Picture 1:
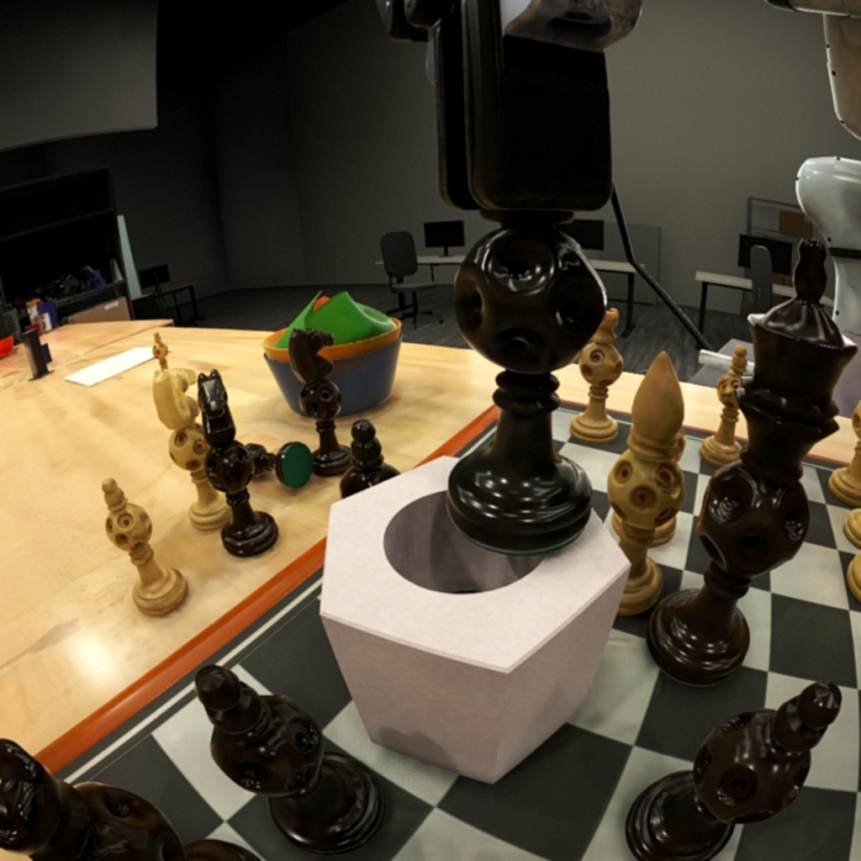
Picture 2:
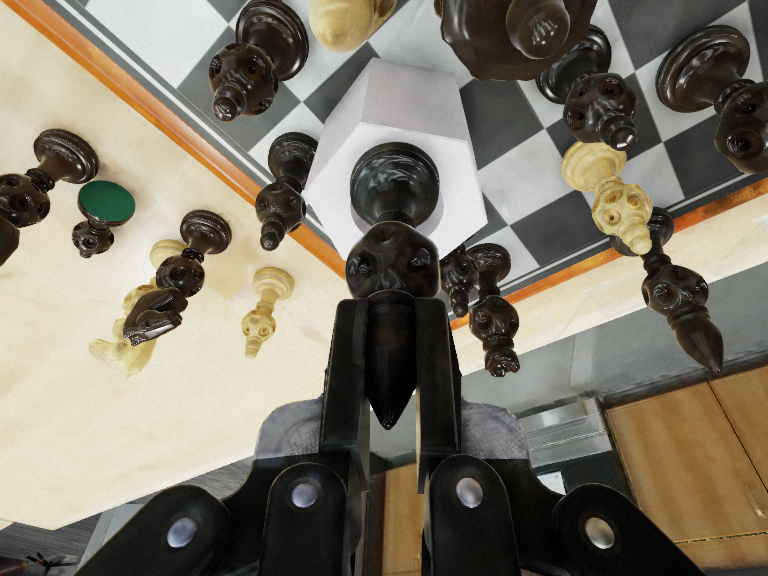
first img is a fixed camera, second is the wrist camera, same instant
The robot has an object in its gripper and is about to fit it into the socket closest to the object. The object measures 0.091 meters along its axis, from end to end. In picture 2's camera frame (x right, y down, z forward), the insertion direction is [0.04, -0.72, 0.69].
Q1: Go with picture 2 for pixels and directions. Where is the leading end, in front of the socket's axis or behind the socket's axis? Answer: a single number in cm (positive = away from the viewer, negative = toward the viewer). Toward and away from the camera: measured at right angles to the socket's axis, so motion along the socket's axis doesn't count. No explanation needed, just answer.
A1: -1.3

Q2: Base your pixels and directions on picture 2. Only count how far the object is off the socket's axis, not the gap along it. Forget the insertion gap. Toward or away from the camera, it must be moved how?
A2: Away from the camera

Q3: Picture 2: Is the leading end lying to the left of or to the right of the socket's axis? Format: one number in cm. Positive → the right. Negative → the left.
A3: -0.1

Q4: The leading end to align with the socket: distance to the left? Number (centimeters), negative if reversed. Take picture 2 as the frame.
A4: -0.1

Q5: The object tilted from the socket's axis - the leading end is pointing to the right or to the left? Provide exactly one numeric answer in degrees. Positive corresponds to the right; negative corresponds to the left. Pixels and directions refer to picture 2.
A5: -1

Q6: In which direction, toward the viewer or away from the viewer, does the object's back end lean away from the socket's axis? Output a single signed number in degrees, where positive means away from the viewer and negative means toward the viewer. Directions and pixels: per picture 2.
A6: -1
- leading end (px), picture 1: (519, 508)
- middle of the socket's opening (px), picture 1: (466, 533)
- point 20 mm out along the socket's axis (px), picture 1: (464, 452)
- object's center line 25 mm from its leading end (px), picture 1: (526, 404)
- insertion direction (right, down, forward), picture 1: [0.07, 0.89, 0.44]
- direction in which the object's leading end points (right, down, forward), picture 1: [0.05, 0.89, 0.45]
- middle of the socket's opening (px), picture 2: (397, 209)
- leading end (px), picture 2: (395, 182)
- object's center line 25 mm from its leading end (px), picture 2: (394, 226)
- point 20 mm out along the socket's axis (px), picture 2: (395, 243)
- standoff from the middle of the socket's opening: 0.2 cm
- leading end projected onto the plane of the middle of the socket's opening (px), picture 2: (395, 178)
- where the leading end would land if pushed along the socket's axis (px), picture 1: (519, 517)
